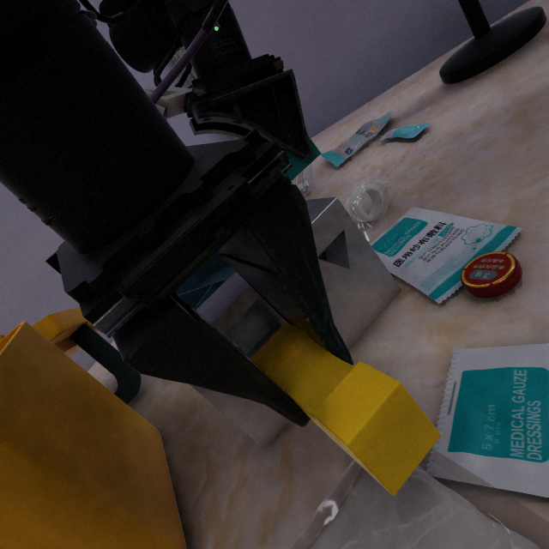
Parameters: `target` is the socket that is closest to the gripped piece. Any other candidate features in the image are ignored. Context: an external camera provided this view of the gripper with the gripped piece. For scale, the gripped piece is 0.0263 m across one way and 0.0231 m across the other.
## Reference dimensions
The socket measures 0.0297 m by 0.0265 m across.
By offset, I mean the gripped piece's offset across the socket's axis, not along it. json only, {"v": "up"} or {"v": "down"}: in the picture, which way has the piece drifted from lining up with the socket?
{"v": "down"}

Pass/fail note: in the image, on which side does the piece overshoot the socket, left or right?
Right

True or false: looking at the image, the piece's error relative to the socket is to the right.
True
